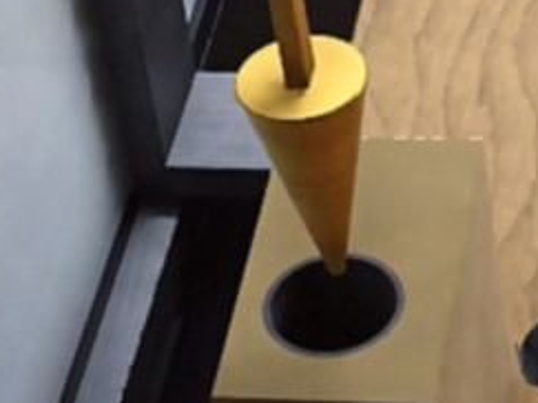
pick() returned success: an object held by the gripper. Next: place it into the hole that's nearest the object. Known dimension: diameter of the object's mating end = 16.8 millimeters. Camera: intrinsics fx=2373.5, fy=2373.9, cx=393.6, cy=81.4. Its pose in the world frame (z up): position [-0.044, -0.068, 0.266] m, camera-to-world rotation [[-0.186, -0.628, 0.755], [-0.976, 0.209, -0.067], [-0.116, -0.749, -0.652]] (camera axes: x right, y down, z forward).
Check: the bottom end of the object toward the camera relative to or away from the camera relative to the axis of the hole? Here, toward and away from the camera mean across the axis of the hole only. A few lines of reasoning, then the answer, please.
Lower end at (337, 271), hole at (333, 303)
Gap along the axis ≈ 7.7 mm
Pushed straight in, it lands at (345, 311)
Its miss has a component of 9.3 px toward the camera
Scale that way ≈ 5.28 px/mm
Offset = 9.3 / 5.28 = 1.8 mm
Final answer: toward
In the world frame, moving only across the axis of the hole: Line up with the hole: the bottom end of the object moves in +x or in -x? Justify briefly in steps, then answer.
Move right ≈ -1.4 mm, along [-0.03, -1.00, 0.00]
Move away from the camera ≈ 1.8 mm, along [1.00, -0.03, 0.00]
x: -1.4 × -0.03 + 1.8 × 1.0 = 1.8 mm
Final answer: +x
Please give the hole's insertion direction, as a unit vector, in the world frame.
[0.00, 0.00, -1.00]
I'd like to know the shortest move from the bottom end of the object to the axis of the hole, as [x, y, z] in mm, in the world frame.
[1.8, 1.3, 0.0]
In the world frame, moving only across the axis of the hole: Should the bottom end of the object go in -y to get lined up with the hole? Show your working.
Move right ≈ -1.4 mm, along [-0.03, -1.00, 0.00]
Move away from the camera ≈ 1.8 mm, along [1.00, -0.03, 0.00]
y: -1.4 × -1.0 + 1.8 × -0.03 = 1.3 mm
Final answer: no
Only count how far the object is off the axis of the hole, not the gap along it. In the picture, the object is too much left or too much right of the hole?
Too much right
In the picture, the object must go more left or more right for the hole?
More left
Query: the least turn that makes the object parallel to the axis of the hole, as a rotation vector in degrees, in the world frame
[0, -2, 0]
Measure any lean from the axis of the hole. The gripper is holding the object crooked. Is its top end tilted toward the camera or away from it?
away
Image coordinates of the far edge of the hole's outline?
(324, 258)
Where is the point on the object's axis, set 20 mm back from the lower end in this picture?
(316, 160)
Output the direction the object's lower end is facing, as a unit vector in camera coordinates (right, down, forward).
[0.12, 0.77, 0.63]
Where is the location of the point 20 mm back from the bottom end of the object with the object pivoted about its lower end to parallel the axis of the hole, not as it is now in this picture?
(317, 162)
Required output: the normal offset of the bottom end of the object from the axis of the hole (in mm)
2.3
